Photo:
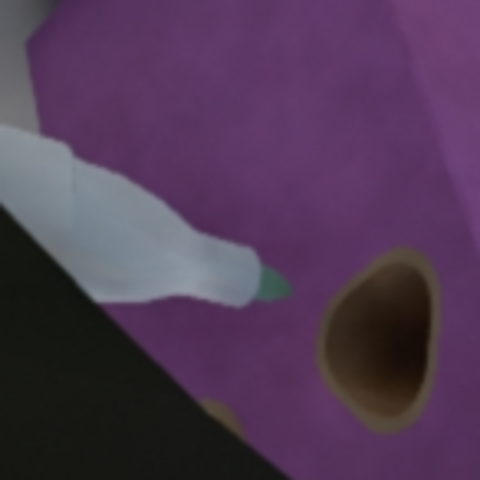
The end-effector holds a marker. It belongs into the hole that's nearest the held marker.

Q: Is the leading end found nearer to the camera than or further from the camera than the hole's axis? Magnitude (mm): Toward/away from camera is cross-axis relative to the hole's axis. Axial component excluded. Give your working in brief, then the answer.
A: Leading end at (289, 290), hole at (380, 339)
Gap along the axis ≈ 7.4 mm
Pushed straight in, it lands at (357, 309)
Its miss has a component of 29.4 px further from the camera
Scale that way ≈ 8.0 px/mm
Offset = 29.4 / 8.0 = 3.7 mm
Final answer: 3.7 mm further
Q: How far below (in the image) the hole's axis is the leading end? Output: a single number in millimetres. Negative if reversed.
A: -1.9
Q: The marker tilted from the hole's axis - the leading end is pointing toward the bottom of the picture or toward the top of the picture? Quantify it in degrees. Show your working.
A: Leading end at (289, 290)
20 mm back along its center line: (92, 236)
If it were straight, that would be at (93, 234)
The difference has a component of 1.2 px toward the bottom of the picture
At about 12.44 px/mm, that's 1.2 / 12.44 = 0.1 mm
Its rear end leans asin(0.1 / 20) = 0° that way
Final answer: 0°
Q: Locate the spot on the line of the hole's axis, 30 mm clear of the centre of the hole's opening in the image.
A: (84, 256)
